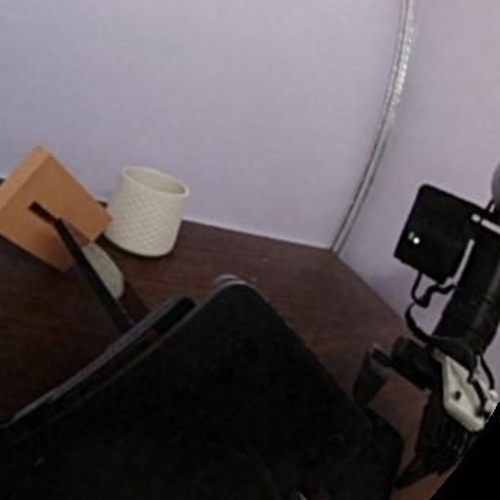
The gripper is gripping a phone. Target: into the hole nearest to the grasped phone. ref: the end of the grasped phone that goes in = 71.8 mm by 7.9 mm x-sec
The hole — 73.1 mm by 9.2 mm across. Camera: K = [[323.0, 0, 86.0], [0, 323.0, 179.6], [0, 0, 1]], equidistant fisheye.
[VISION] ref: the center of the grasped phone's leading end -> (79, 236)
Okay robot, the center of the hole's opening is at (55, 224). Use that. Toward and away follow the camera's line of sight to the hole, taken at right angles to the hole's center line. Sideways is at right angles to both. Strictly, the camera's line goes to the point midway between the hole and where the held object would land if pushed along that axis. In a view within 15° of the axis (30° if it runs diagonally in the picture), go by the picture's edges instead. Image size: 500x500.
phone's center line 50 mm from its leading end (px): (106, 276)
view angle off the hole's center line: 45.2°
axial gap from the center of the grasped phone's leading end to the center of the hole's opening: 28.5 mm
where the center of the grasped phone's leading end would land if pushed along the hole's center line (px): (61, 219)

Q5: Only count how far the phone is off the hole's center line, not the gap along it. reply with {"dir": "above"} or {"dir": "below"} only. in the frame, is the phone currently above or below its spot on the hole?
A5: {"dir": "above"}

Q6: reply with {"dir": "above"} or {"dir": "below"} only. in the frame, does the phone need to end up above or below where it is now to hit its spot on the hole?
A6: {"dir": "below"}

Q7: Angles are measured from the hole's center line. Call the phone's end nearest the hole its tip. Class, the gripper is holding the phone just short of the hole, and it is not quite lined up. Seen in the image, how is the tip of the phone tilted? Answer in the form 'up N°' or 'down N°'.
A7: up 8.4°

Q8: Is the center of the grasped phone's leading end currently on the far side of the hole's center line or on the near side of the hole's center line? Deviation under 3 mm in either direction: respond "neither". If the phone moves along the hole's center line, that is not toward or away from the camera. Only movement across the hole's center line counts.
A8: neither

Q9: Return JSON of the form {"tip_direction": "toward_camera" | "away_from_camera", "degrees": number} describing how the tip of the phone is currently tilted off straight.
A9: {"tip_direction": "away_from_camera", "degrees": 6.3}
